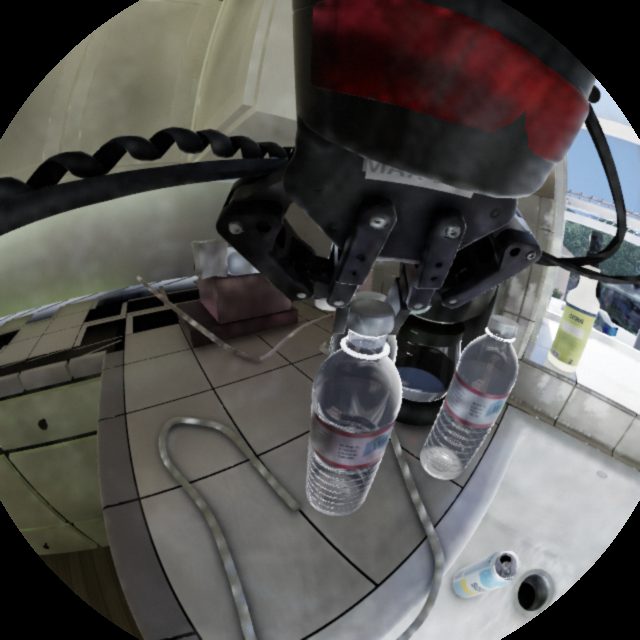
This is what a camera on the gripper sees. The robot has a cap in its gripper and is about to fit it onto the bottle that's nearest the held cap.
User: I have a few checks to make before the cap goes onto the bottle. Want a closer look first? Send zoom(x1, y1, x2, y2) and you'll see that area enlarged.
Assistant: zoom(330, 250, 430, 350)
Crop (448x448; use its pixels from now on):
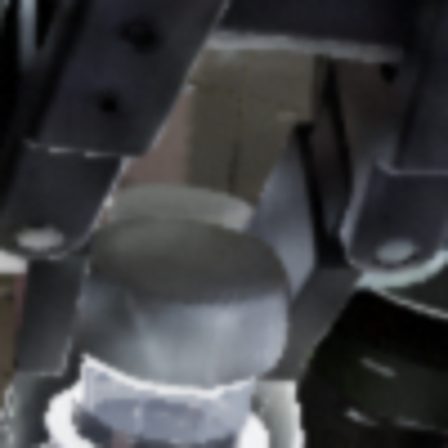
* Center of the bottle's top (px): (169, 357)
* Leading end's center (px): (174, 332)
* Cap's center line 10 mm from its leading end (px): (183, 265)
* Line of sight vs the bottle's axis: 67 deg
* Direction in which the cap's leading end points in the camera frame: [-0.04, 0.88, 0.46]
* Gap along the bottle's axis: 4.0 mm
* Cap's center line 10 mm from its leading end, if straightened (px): (184, 262)
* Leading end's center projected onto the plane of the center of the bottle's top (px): (169, 359)
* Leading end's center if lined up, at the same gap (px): (173, 330)
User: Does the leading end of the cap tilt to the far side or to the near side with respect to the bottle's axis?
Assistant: Far side
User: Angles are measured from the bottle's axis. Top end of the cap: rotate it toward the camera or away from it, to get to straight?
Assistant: Away
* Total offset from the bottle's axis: 0.6 mm
